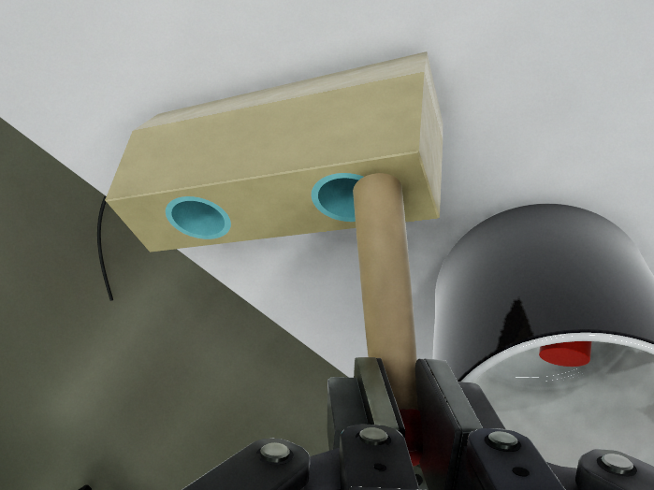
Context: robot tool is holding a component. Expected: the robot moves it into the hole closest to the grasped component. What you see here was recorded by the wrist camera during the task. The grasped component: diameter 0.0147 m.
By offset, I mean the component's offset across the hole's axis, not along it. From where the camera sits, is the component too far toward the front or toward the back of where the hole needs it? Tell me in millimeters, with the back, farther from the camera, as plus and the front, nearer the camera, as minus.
-8 mm

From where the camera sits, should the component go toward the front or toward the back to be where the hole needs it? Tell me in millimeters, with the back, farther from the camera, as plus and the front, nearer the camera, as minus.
+8 mm

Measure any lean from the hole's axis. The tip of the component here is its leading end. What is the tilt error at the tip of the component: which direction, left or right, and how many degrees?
Left, 8°

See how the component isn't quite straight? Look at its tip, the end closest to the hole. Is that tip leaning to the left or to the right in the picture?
Left

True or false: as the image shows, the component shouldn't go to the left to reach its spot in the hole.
False

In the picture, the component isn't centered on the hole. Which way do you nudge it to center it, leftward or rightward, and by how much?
Leftward, 9 mm

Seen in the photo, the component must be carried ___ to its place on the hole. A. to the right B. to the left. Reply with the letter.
B
